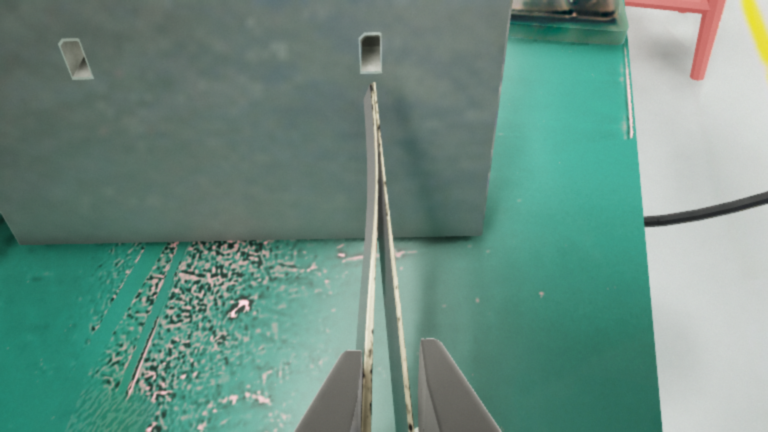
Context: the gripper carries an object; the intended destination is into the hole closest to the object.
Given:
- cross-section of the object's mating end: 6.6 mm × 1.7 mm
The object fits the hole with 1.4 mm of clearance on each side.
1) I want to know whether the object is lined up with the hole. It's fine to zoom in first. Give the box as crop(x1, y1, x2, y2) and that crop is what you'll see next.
crop(250, 0, 500, 250)
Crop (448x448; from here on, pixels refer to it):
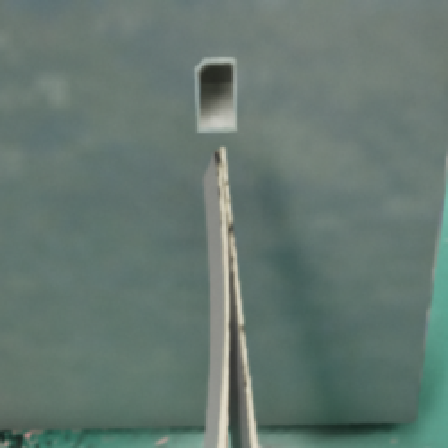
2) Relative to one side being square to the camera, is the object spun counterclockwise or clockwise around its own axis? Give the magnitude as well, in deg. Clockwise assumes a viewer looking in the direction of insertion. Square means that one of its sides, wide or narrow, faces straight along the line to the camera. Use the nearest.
clockwise, 14°
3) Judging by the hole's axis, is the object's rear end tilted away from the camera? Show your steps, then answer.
If it were straight, the object would be seen about 35° from end-on
It's seen about 56° from end-on
Its rear end leans 56 - 35 = 21° away from the camera, so its leading end points towards the camera
Answer: yes
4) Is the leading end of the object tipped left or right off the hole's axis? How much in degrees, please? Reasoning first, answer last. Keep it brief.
Leading end at (214, 161)
30 mm back along its center line: (222, 397)
If it were straight, that would be at (214, 336)
The difference has a component of 7.7 px right
At about 9.7 px/mm, that's 7.7 / 9.7 = 0.8 mm
Its rear end leans asin(0.8 / 30) = 2° that way, so its leading end points left
Answer: left, 2°
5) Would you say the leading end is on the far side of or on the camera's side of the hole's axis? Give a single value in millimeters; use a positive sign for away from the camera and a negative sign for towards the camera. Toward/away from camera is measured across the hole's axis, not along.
-1.6
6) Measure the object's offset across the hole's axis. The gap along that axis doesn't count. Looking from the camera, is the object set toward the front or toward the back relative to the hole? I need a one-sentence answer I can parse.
It is set toward the front.
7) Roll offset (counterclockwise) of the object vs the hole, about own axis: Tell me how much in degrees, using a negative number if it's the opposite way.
-15
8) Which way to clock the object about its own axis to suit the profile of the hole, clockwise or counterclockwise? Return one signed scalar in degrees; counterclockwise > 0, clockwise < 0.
15
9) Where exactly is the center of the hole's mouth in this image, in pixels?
(216, 96)
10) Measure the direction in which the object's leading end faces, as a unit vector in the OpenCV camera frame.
[-0.04, -0.92, 0.40]
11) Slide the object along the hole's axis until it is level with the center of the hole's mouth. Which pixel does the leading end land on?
(214, 84)
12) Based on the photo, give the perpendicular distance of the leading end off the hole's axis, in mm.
1.6 mm
